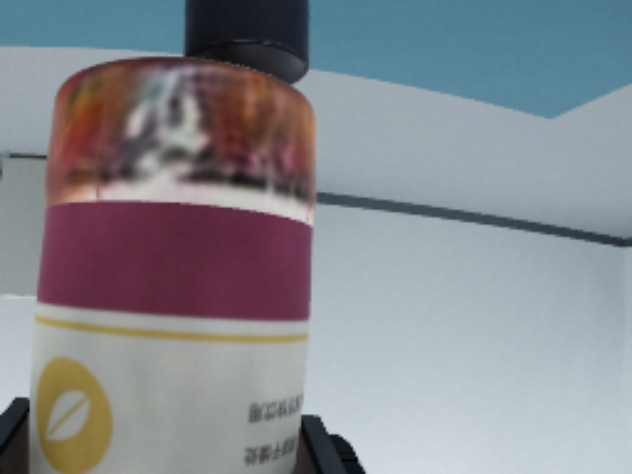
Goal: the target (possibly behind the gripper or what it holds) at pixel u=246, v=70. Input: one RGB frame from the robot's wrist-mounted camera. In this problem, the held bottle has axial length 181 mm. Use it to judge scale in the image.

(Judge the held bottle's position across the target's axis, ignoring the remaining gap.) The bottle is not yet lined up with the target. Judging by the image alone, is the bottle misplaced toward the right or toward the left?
Toward the left
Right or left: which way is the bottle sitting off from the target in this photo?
left
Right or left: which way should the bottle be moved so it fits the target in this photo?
right
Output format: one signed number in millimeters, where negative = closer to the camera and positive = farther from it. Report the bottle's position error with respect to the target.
5.0
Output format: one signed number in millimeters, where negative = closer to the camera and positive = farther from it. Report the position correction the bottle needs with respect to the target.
-5.0
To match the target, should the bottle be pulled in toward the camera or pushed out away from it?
Pulled in
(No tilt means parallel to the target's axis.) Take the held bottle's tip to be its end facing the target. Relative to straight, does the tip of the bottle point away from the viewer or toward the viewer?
toward
